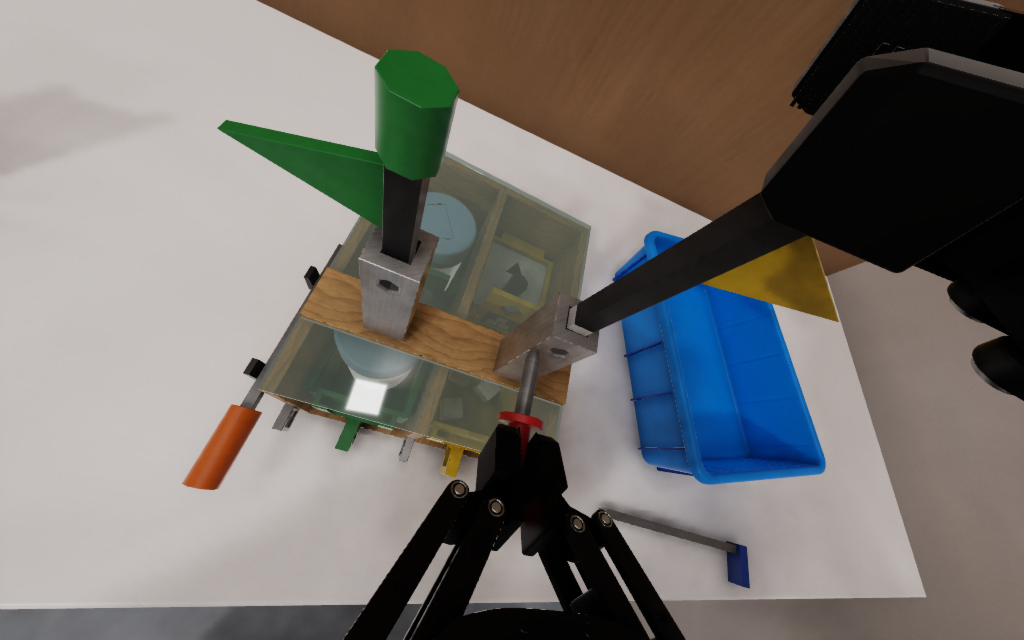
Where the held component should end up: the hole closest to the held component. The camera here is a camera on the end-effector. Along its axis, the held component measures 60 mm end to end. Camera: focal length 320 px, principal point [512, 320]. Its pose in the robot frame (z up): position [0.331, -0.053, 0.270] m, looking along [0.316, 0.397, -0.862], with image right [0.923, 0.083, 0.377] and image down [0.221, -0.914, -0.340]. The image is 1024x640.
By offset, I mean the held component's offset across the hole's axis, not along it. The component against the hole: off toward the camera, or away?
toward the camera
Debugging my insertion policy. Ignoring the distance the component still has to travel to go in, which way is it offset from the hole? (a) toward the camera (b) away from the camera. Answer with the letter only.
a
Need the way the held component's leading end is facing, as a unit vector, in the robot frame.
[0.13, 0.99, 0.04]
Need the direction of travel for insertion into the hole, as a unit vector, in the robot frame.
[0.15, 0.99, 0.00]
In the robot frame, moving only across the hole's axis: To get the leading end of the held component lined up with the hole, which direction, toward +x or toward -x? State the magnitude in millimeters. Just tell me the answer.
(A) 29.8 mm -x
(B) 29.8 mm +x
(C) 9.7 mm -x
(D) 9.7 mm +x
D
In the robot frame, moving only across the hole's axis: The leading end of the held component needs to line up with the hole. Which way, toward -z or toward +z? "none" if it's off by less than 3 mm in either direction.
none
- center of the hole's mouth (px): [559, 352]
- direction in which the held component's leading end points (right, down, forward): [0.21, -0.89, 0.40]
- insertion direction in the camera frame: [0.22, -0.87, 0.44]
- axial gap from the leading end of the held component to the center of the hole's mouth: 1.4 mm
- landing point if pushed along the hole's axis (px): [535, 346]
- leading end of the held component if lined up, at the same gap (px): [558, 356]
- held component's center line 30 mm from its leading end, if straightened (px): [519, 424]
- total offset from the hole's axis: 10.0 mm
